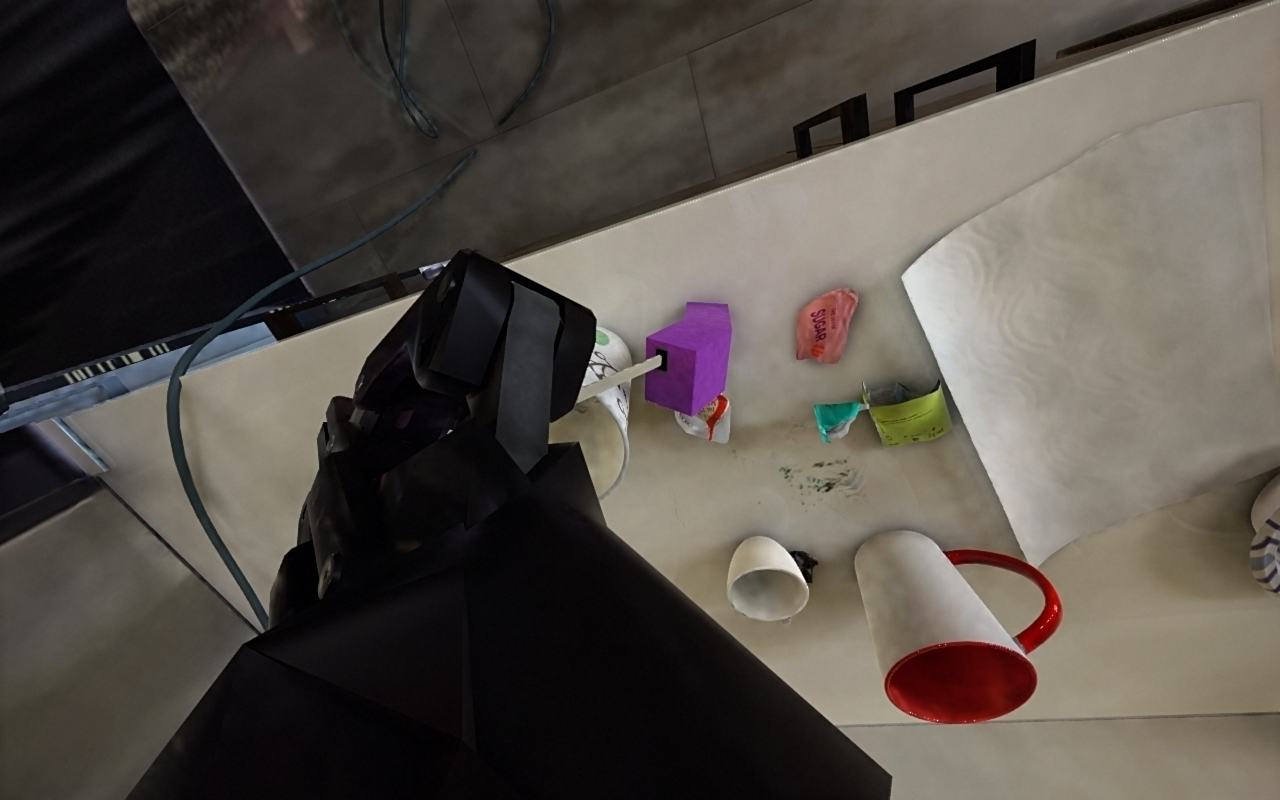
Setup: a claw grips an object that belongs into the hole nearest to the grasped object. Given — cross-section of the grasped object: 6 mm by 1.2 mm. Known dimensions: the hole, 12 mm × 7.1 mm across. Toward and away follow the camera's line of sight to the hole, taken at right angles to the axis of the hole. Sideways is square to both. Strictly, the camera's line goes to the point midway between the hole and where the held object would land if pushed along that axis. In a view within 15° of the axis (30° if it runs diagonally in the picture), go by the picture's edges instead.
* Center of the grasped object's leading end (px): (660, 360)
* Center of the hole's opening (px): (661, 360)
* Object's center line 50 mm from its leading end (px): (596, 387)
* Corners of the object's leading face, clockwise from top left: (660, 354), (662, 355), (661, 365), (659, 364)
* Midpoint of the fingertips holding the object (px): (362, 423)
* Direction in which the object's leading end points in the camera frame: [0.60, -0.31, 0.73]
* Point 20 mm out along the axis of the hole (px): (639, 372)

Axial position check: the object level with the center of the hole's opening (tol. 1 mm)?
No
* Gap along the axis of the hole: 5.9 mm
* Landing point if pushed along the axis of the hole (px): (666, 356)

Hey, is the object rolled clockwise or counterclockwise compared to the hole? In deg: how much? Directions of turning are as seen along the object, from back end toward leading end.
Unclear from this view: probably between 18.0 deg clockwise and 10.0 deg counterclockwise. A closer look or another angle would help.

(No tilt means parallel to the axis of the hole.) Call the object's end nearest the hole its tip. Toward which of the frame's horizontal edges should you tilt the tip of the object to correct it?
Toward the top edge

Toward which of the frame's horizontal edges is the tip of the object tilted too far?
Toward the bottom edge

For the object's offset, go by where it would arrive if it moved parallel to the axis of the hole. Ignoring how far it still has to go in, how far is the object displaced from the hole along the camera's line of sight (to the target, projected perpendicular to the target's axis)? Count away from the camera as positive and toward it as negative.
-4.5 mm

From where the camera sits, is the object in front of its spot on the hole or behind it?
in front

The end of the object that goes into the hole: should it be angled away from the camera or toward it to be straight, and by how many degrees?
Toward the camera, 2.0°

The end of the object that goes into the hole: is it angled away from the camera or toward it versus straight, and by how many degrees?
Away from the camera, 2.0°
